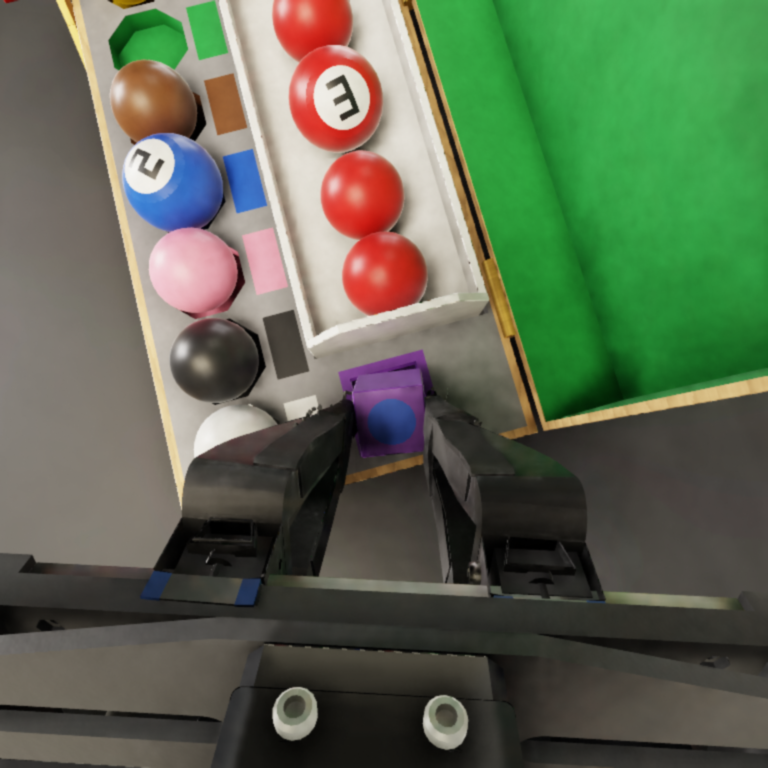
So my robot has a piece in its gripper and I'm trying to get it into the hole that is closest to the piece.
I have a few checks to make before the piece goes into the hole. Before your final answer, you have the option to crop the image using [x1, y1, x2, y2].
[330, 340, 470, 480]
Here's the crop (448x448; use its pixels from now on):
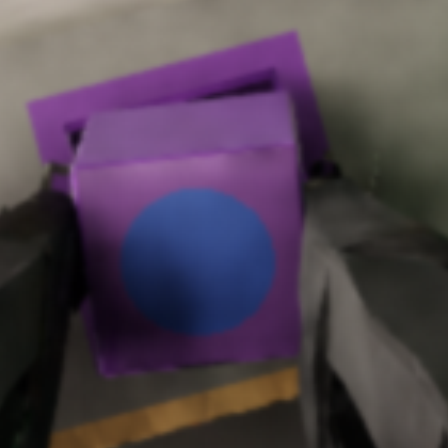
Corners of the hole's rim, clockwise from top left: (62, 122), (278, 68), (334, 281), (115, 337)
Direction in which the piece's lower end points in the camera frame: [0.03, -0.25, 0.97]
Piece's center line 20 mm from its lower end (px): (197, 256)
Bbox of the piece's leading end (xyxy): [88, 88, 311, 302]
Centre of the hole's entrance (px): (197, 201)
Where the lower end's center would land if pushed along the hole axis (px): (200, 201)
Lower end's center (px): (201, 197)
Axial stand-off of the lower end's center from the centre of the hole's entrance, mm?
Hard to tell from nearly end-on: probably 0 to 13 mm. A side view would help.
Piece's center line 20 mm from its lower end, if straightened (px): (203, 179)
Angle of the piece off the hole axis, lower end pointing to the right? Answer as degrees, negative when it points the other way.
1
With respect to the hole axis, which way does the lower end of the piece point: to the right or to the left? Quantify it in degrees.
Right, 1°
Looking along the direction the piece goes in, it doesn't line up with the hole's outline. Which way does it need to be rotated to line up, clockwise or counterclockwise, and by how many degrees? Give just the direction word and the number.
counterclockwise 7
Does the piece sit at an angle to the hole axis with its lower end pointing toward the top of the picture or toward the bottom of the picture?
Up
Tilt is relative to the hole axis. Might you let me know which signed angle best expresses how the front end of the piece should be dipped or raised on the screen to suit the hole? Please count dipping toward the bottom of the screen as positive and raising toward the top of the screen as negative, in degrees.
+22°
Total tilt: 22°
